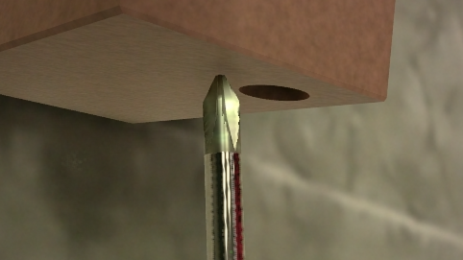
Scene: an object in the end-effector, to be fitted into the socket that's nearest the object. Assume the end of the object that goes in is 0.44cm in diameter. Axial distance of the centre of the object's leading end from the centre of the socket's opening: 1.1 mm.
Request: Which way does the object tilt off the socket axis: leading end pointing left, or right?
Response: Left
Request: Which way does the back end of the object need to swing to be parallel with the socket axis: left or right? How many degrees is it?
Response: Left, 8 deg
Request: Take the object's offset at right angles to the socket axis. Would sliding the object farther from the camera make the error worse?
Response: No
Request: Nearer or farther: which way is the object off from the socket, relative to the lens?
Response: Nearer
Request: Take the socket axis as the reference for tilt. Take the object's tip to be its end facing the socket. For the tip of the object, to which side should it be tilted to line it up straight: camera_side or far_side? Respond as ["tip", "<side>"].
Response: ["tip", "camera_side"]
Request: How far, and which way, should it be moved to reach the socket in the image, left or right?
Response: 7.1 mm right
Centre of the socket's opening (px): (274, 93)
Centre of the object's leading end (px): (220, 75)
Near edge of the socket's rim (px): (276, 85)
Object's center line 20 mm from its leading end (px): (225, 242)
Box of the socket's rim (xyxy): [238, 84, 309, 100]
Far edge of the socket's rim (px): (272, 100)
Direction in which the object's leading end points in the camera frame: [-0.03, -0.99, 0.16]
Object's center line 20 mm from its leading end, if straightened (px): (201, 241)
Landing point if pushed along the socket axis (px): (221, 66)
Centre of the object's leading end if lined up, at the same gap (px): (273, 101)
